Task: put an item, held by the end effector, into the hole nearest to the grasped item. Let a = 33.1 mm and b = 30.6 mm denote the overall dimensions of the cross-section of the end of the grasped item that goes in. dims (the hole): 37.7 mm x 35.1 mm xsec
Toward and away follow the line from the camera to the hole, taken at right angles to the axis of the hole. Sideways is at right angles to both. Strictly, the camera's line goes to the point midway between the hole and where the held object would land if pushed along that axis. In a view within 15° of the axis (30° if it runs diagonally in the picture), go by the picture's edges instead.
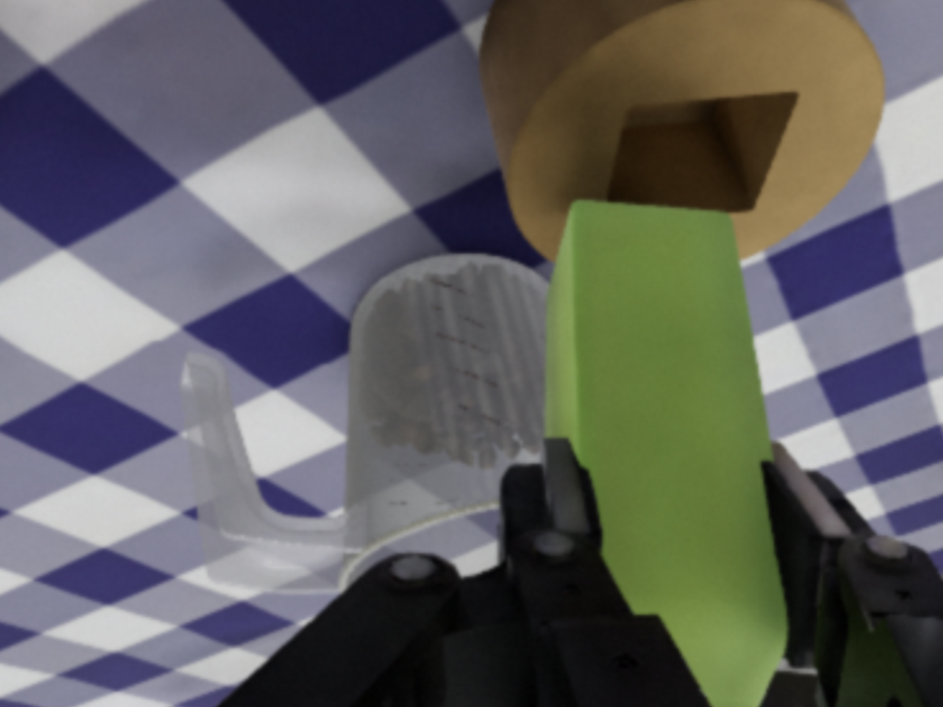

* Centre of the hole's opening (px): (695, 162)
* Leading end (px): (634, 248)
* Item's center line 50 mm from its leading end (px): (653, 465)
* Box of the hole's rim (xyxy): [601, 91, 800, 225]
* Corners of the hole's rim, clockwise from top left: (624, 105), (800, 91), (756, 210), (601, 225)
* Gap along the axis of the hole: 19.2 mm
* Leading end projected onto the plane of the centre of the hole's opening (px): (612, 183)
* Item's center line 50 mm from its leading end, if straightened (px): (704, 458)

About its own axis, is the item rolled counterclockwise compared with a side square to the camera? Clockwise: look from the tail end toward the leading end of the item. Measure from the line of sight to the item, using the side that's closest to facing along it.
No

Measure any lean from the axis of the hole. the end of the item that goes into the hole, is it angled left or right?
right

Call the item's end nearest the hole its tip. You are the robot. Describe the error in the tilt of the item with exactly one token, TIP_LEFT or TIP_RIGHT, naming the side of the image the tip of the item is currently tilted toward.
TIP_RIGHT

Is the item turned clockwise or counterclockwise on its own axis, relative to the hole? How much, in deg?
Clockwise, 5 degrees

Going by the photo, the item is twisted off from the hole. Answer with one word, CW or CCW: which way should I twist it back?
CCW

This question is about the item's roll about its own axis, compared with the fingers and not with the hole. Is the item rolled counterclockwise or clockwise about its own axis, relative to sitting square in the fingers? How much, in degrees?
Clockwise, 5 degrees
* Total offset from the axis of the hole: 18.7 mm
